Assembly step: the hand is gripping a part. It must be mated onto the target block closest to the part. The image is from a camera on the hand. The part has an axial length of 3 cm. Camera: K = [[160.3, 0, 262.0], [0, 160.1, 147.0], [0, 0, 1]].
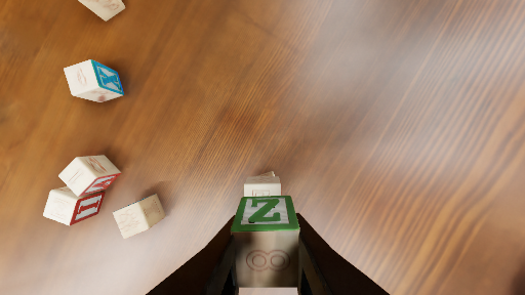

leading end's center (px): (267, 217)
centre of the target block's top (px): (262, 201)
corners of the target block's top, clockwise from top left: (243, 184), (281, 183), (282, 219), (244, 219)
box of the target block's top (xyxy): [243, 183, 282, 219]
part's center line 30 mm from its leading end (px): (266, 259)
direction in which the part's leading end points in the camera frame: [0.04, -0.19, 0.98]
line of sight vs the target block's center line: 20 degrees
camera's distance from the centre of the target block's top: 13.7 cm
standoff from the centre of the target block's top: 29.4 mm
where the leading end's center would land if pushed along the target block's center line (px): (267, 200)
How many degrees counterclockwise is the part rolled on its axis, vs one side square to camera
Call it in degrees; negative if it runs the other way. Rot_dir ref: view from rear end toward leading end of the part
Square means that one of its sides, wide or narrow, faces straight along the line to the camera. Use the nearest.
4
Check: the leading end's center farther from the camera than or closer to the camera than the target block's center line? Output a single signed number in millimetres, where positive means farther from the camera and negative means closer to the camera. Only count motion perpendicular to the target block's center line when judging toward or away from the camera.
-1.0
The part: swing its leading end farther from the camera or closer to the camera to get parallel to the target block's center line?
farther
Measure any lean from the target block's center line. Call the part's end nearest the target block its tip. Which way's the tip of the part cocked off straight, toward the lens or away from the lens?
Toward
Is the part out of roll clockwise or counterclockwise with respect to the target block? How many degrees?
counterclockwise, 2 degrees
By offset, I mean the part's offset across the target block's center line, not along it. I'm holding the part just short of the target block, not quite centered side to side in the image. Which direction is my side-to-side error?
Rightward.
